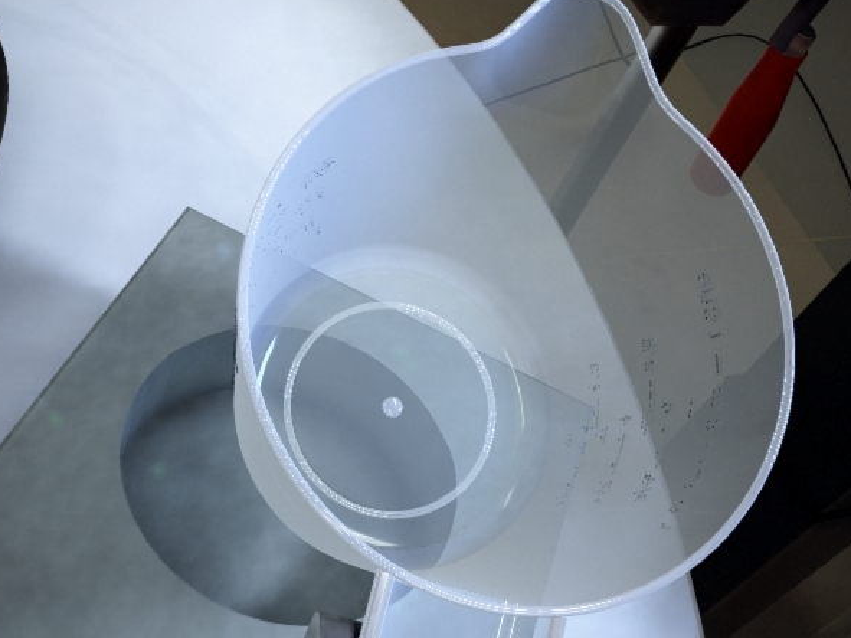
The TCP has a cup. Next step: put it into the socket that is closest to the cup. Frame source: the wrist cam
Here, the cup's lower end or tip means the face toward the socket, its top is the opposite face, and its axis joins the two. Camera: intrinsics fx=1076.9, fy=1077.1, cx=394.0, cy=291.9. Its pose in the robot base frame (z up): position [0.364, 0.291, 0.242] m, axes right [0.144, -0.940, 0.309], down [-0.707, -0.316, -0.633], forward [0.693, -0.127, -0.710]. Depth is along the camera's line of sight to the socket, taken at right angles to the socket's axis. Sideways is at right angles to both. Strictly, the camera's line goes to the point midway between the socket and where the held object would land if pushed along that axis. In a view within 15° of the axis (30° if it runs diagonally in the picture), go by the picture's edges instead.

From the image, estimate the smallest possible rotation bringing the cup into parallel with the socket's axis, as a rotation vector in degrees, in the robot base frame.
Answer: [-1, 26, 0]
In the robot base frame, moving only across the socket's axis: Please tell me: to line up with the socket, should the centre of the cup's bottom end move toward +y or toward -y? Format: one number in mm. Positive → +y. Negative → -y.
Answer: 15
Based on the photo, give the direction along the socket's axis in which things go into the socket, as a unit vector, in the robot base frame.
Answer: [0.00, 0.00, -1.00]
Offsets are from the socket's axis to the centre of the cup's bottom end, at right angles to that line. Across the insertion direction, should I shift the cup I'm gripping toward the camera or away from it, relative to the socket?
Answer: I should shift it toward the camera.
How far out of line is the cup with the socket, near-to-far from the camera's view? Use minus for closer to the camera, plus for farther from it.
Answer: +12 mm
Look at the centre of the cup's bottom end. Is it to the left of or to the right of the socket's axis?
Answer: right
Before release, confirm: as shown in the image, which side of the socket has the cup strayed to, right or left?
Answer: Right
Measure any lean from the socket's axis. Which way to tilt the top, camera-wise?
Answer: Away from the camera.
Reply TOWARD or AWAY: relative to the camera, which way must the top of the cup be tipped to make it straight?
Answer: AWAY
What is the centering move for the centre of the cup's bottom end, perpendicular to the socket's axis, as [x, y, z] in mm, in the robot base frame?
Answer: [-8.8, 15.3, 0.0]
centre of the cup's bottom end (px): [391, 407]
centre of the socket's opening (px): [295, 460]
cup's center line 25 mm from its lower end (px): [421, 387]
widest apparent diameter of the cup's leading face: 291 px
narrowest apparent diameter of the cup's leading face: 278 px
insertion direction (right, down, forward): [-0.31, 0.63, 0.71]
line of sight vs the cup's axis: 16°
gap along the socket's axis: 16 mm
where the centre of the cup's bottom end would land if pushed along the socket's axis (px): [368, 448]
